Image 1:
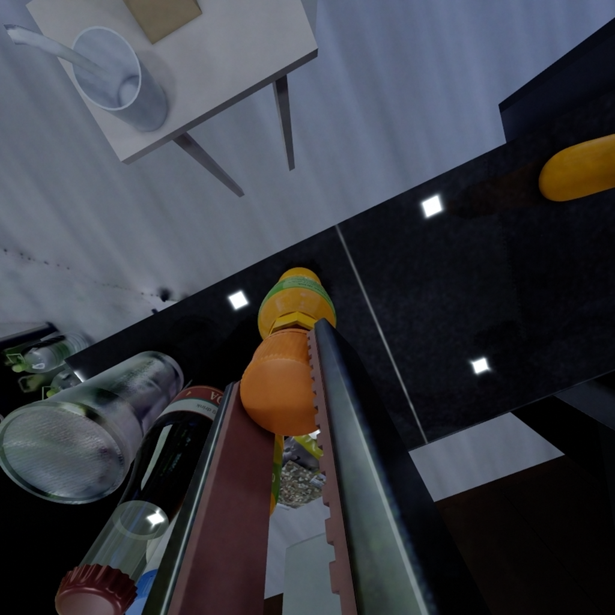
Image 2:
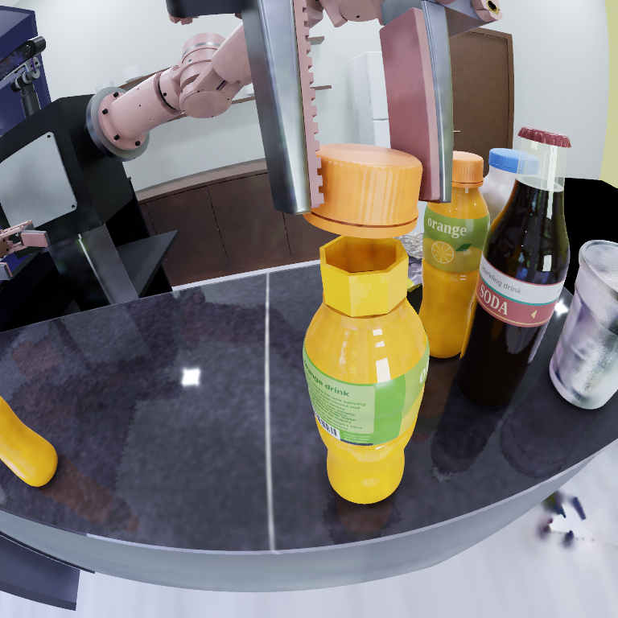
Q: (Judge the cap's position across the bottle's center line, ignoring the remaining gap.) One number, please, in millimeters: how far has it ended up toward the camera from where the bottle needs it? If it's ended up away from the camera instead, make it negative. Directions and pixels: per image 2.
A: -2 mm
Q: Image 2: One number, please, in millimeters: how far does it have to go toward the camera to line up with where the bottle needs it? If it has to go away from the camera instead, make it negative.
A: +2 mm
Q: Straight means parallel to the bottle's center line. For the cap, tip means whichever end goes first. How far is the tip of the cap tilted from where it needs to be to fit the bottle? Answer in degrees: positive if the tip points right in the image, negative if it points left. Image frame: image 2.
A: -9°
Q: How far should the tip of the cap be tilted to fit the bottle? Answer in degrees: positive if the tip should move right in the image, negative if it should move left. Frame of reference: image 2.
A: +9°
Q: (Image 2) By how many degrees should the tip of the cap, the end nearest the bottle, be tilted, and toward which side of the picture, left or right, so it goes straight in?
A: 9° to the right
